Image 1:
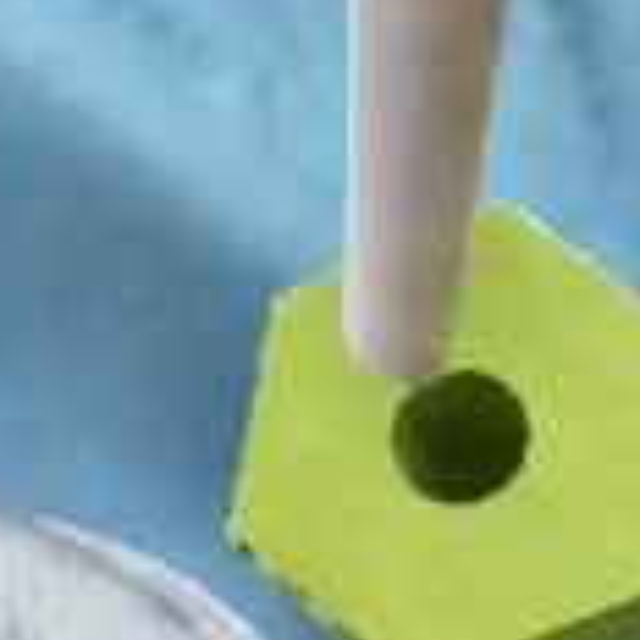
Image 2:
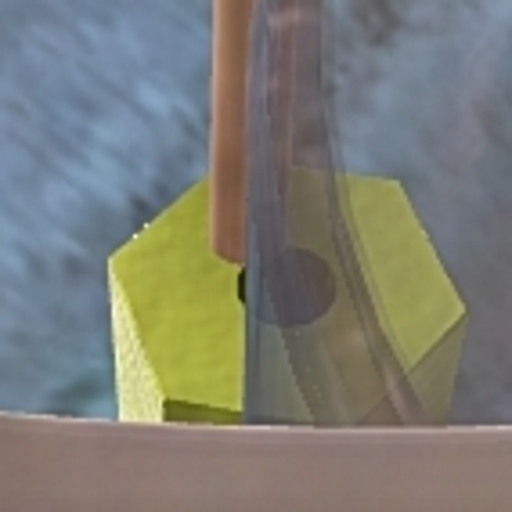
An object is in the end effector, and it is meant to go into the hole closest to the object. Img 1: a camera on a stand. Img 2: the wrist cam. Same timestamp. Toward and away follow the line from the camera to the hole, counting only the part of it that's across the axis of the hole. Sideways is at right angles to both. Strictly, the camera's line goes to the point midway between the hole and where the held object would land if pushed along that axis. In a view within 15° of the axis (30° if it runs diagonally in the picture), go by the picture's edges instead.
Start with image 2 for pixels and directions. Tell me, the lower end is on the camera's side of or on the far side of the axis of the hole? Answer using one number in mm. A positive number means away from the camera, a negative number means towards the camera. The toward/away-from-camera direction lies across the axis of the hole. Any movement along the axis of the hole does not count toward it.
-2
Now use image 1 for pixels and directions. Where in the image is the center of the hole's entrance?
x=459, y=437
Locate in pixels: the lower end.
x=401, y=333
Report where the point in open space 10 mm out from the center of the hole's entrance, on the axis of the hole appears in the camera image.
x=432, y=391
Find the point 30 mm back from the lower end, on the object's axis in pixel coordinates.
x=419, y=129
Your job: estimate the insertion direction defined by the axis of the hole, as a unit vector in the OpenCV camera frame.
[0.23, 0.21, 0.95]
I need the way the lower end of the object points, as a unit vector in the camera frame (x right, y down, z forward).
[0.02, 0.21, 0.98]
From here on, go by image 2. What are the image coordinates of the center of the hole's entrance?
x=287, y=286
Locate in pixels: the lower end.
x=247, y=244
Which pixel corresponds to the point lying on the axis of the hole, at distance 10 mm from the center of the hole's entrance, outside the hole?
x=290, y=230
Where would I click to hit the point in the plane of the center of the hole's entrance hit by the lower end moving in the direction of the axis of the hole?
x=246, y=302
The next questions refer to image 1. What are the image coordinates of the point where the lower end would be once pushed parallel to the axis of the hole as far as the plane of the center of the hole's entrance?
x=430, y=384
